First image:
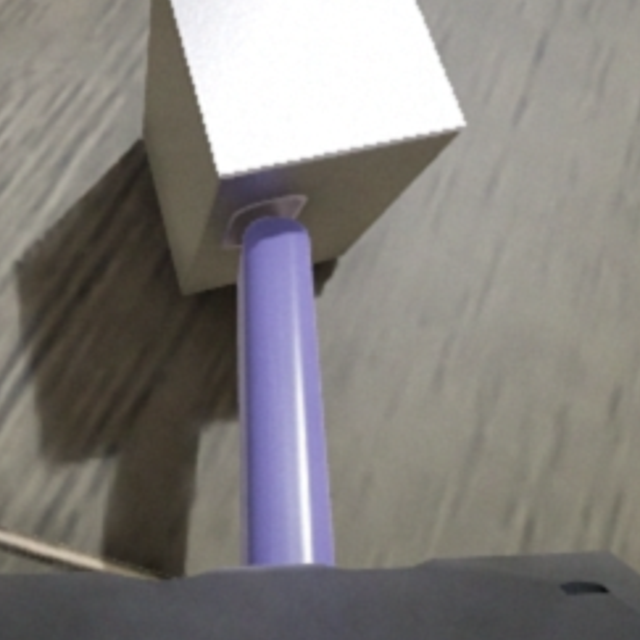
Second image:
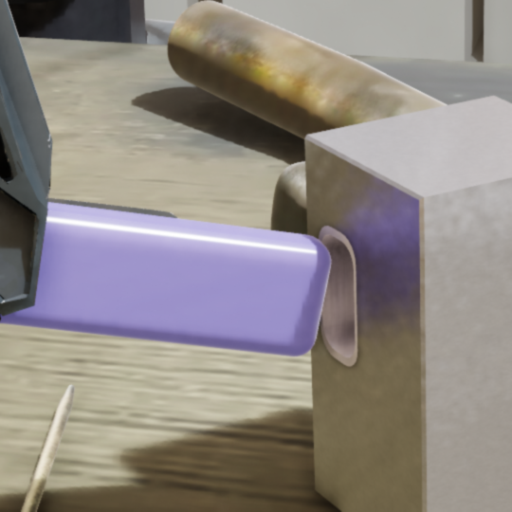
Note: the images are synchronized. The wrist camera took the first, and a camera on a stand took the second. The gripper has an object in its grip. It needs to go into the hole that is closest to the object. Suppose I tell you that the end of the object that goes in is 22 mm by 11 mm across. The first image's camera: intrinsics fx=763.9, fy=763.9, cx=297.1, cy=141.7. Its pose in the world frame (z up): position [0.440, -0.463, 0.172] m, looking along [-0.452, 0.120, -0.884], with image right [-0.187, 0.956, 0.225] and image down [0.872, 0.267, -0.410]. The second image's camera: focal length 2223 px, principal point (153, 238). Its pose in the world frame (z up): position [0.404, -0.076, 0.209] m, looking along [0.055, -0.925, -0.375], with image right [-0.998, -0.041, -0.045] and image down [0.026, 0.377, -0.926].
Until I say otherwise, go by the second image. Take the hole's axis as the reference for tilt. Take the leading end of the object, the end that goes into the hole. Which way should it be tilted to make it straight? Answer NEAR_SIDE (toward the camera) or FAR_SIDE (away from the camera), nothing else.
FAR_SIDE
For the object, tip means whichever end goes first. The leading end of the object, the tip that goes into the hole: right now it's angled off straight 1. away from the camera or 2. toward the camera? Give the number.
2
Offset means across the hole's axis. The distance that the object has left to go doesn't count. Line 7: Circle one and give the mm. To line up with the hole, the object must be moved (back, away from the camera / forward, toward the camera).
Back, away from the camera, 1 mm
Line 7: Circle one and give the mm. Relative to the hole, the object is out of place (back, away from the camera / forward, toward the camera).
Forward, toward the camera, 1 mm
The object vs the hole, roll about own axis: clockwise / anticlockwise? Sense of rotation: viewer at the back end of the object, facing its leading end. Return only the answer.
anticlockwise
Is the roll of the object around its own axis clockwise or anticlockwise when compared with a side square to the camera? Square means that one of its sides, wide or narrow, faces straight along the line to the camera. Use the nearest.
clockwise
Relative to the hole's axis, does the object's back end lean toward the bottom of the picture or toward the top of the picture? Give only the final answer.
up
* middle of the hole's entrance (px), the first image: (261, 223)
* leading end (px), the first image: (271, 242)
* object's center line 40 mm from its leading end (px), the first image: (281, 485)
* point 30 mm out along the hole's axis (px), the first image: (310, 394)
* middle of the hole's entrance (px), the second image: (337, 296)
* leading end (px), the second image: (320, 298)
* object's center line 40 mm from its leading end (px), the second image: (106, 272)
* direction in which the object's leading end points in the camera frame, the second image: [0.97, 0.12, 0.21]
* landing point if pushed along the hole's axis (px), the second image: (339, 293)
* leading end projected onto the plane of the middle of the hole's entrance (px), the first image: (265, 221)
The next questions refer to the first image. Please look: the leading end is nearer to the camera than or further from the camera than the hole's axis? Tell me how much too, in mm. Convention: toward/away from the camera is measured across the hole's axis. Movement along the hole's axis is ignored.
nearer, 1 mm
